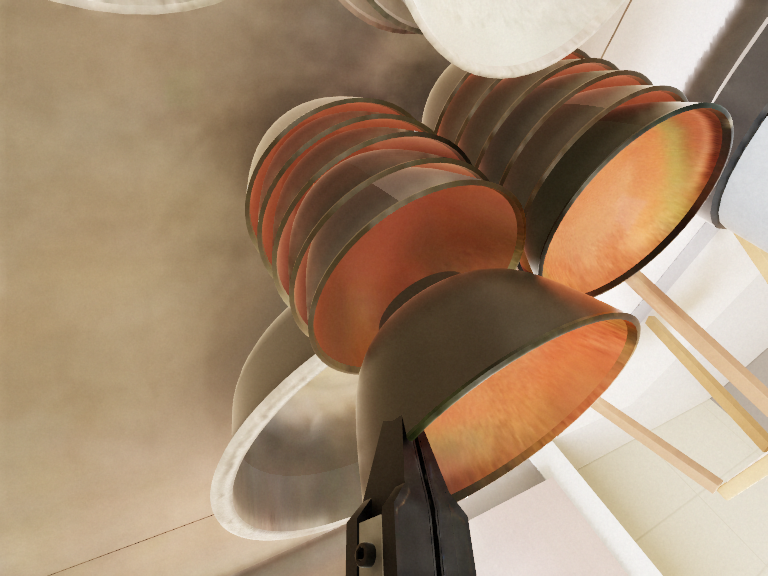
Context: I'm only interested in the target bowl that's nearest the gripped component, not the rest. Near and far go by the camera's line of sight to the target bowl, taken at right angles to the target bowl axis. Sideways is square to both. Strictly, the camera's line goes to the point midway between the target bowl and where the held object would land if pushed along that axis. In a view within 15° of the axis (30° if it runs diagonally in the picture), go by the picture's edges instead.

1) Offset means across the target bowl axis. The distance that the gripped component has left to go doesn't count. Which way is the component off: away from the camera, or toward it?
toward

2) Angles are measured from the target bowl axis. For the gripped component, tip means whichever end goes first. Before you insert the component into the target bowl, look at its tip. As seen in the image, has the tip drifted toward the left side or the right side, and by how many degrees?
The right side, 2 degrees

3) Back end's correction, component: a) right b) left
a

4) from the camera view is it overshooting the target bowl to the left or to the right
to the left

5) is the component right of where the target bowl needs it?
no

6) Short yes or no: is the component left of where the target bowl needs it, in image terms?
Yes
